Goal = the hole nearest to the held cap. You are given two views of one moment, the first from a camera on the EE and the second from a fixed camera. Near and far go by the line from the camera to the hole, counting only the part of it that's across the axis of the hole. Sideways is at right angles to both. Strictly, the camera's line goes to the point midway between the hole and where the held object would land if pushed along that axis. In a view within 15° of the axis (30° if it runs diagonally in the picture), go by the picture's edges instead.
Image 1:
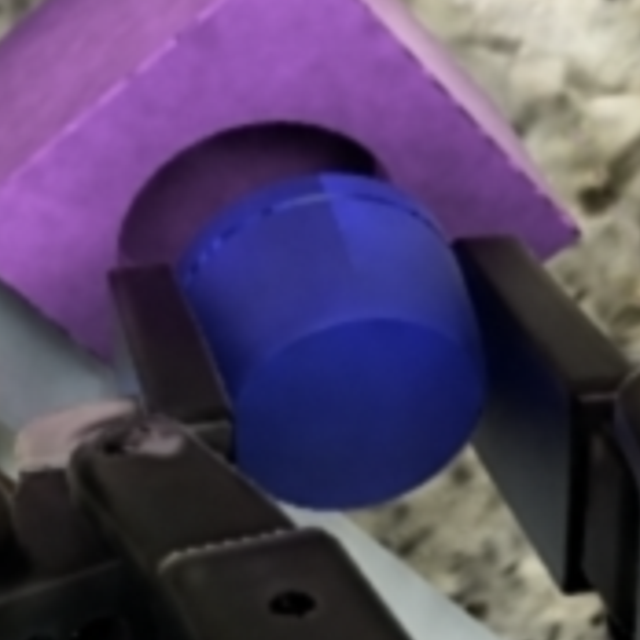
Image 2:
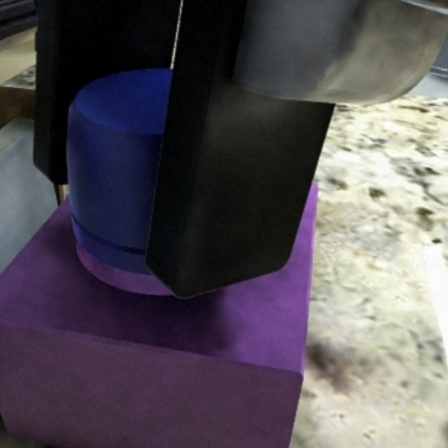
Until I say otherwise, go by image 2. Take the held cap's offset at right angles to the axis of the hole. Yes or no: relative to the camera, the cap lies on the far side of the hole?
No
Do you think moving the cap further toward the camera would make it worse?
Yes
